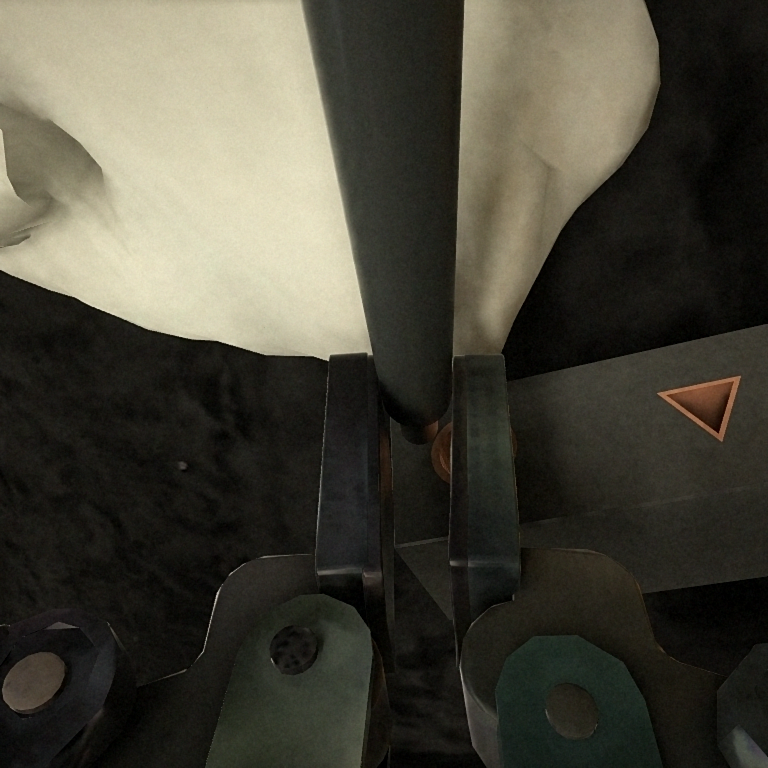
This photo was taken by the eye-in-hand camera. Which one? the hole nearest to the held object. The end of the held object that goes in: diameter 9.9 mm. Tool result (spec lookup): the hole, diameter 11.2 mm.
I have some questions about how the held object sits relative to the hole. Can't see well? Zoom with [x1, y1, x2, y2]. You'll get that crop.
[280, 170, 600, 490]
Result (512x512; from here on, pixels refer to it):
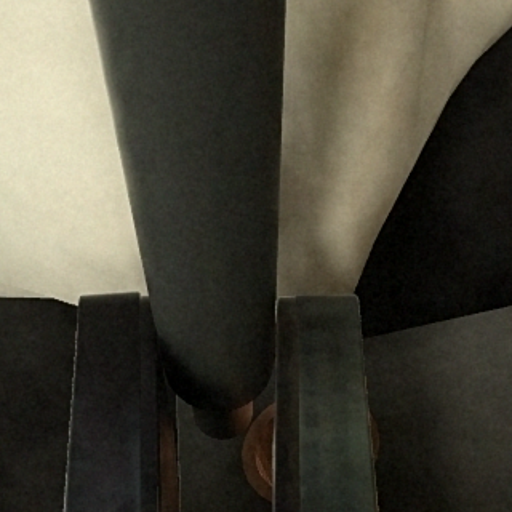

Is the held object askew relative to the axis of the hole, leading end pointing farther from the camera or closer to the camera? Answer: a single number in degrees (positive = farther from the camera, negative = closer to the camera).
18

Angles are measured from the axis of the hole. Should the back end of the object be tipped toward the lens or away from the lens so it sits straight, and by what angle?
Away from the lens, 18°

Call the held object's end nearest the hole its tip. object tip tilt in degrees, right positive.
-9

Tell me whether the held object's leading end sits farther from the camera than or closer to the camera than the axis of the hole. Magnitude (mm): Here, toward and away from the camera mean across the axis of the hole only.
Farther, 5.6 mm

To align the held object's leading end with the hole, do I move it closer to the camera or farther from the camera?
Closer
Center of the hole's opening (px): x=309, y=447
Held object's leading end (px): x=222, y=411
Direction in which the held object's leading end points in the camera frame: [0.08, 0.42, 0.90]
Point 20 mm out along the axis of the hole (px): x=257, y=327
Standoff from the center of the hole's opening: 4.0 mm
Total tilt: 20 degrees
